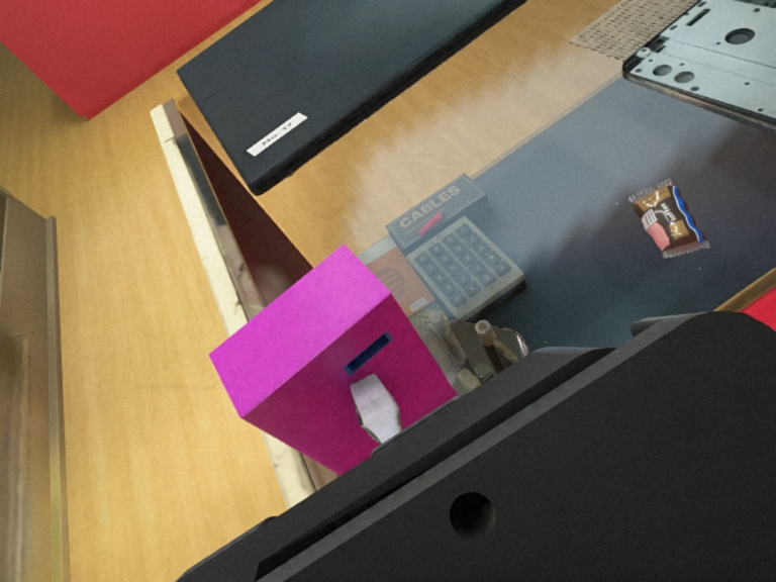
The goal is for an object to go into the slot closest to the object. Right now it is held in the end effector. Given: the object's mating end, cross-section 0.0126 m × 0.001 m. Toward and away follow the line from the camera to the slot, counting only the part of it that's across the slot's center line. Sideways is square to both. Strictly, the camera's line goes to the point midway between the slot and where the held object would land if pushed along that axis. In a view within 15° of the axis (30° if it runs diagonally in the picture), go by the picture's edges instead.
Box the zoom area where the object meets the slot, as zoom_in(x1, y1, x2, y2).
zoom_in(290, 310, 440, 460)
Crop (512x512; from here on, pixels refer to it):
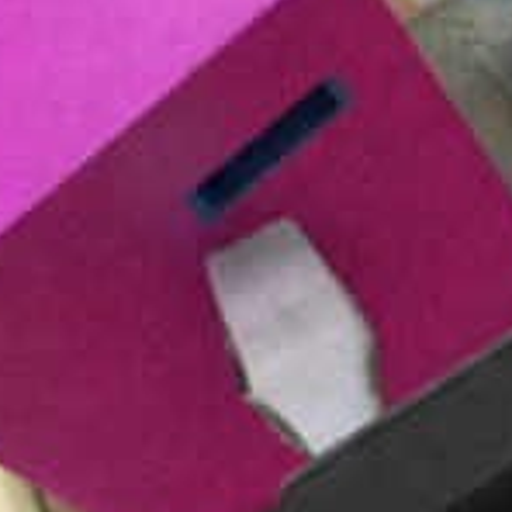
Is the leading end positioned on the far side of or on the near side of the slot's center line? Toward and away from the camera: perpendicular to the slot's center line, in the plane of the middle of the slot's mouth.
far side
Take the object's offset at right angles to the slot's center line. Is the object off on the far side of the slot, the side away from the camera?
Yes
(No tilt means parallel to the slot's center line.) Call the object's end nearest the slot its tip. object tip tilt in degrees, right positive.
9
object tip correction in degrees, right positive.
-9
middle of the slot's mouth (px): [268, 147]
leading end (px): [244, 232]
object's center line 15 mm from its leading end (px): [301, 345]
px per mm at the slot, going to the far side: 5.6
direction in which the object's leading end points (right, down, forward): [-0.41, -0.62, 0.67]
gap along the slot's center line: 0.0018 m
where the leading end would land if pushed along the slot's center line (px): [235, 221]
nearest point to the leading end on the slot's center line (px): [277, 158]
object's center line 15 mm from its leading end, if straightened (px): [321, 334]
